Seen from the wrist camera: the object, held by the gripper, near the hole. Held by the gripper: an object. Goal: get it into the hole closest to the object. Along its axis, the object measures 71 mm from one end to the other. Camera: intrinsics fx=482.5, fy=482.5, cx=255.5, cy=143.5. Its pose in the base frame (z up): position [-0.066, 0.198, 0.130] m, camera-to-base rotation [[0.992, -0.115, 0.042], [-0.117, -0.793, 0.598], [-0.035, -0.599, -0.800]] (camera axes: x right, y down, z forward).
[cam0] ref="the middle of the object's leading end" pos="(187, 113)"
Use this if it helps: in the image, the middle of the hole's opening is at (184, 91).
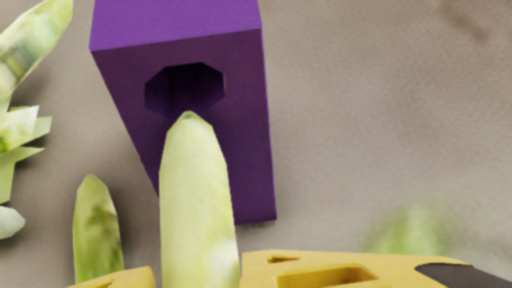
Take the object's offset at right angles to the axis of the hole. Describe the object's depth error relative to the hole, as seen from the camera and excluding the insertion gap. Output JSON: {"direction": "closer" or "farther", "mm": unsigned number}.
{"direction": "farther", "mm": 5}

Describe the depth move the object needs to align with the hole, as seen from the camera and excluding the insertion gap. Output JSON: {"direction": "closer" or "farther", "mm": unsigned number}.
{"direction": "closer", "mm": 5}

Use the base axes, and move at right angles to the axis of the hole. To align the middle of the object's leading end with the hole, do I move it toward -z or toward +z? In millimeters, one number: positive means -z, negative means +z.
-5

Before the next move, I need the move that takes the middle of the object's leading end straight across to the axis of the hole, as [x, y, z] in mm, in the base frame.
[0.1, 0.0, 5.3]

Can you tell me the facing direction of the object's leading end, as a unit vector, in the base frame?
[-0.01, 0.99, 0.12]

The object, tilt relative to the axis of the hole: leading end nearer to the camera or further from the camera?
Nearer

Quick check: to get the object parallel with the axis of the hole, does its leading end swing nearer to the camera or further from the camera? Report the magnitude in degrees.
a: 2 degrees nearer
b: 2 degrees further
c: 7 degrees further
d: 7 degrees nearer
c

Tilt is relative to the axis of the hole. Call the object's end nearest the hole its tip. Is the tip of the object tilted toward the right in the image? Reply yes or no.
no

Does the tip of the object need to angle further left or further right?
Further right

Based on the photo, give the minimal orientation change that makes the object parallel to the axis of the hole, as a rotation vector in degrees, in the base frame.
[-7, 0, -1]

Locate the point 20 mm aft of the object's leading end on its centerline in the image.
(194, 201)

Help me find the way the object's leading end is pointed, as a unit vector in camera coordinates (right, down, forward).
[-0.13, -0.86, 0.50]

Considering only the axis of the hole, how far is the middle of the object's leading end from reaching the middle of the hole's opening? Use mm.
1 mm

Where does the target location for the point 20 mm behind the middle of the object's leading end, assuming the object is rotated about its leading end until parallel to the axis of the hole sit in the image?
(191, 196)

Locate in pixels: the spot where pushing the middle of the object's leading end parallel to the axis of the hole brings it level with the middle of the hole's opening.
(187, 109)
